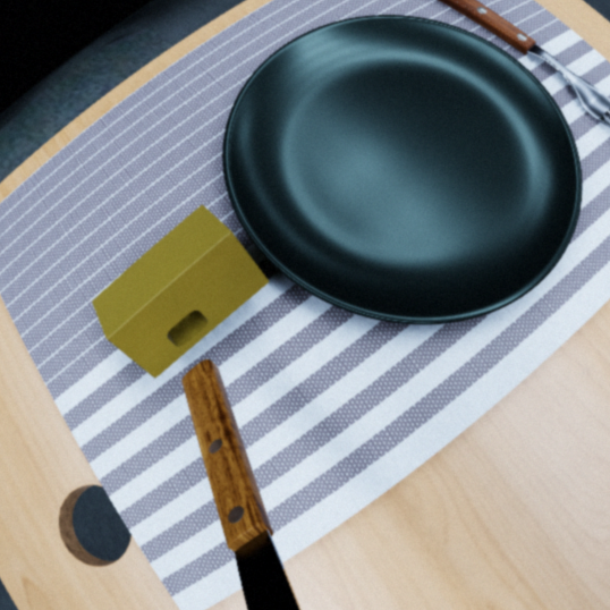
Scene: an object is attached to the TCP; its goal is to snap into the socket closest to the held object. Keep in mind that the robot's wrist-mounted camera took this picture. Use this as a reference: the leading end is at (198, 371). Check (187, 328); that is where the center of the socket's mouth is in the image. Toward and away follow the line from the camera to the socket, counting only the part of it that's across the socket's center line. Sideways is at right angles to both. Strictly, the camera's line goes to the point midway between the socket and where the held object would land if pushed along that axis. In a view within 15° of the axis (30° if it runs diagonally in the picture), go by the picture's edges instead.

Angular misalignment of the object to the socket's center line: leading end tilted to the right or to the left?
Right
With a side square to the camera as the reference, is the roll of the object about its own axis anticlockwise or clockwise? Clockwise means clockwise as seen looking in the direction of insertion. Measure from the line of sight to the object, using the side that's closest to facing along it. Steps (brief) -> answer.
Across its leading end, its midline runs from (187, 381) to (211, 361)
Square to the camera, that would run from (183, 376) to (214, 366)
So it's rolled about 25° anticlockwise
Answer: Anticlockwise
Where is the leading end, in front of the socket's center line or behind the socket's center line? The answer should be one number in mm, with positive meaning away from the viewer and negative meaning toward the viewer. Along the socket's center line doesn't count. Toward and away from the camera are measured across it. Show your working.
Leading end at (198, 371), socket at (187, 328)
Gap along the axis ≈ 21.7 mm
Pushed straight in, it lands at (182, 345)
Its miss has a component of 11.4 px away from the viewer
Scale that way ≈ 1.63 px/mm
Offset = 11.4 / 1.63 = 7.0 mm
Answer: 7.0
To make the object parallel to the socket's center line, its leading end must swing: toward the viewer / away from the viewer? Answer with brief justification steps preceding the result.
If it were straight, the object would be seen about 43° from end-on
It's seen about 32° from end-on
Its rear end leans 43 - 32 = 11° toward the viewer, so its leading end points away from the viewer
Answer: Toward
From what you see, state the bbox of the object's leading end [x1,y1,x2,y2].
[183, 358, 214, 384]
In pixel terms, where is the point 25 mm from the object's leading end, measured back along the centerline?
(208, 403)
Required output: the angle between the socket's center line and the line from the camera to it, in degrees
39
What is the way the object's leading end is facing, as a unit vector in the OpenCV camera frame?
[-0.19, -0.51, 0.84]
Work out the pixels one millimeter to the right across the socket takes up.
2.1
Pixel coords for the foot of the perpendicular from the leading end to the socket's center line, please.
(204, 354)
